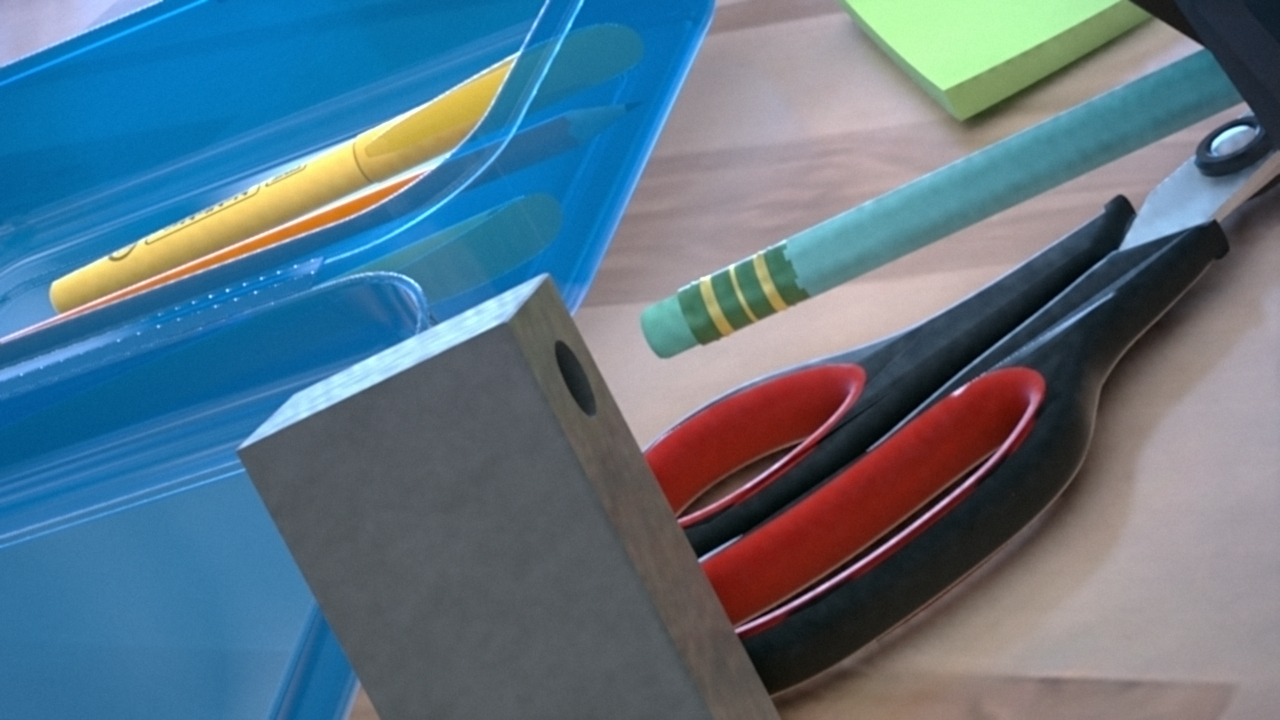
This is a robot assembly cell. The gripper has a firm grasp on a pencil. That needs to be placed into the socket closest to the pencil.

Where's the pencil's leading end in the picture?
x=649, y=337
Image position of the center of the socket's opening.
x=575, y=378
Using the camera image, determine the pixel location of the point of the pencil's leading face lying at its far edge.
x=654, y=334
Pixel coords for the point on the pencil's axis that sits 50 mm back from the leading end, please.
x=1044, y=157
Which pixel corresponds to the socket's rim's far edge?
x=585, y=373
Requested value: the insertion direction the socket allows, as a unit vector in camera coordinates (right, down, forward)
[-0.88, 0.41, 0.25]
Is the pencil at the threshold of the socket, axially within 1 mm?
no
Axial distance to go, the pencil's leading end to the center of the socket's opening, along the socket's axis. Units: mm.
9.5 mm
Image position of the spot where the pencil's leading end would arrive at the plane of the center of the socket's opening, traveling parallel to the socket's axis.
x=578, y=371
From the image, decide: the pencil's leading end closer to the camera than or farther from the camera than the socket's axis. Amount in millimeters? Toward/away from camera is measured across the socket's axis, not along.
farther, 2.4 mm
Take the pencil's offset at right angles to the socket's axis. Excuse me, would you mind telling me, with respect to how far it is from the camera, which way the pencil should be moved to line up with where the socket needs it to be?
Nearer the camera
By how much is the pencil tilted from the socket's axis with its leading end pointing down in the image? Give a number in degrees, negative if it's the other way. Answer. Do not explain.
-0.8
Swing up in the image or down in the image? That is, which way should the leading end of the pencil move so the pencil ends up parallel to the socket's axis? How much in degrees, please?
down, 0.8°
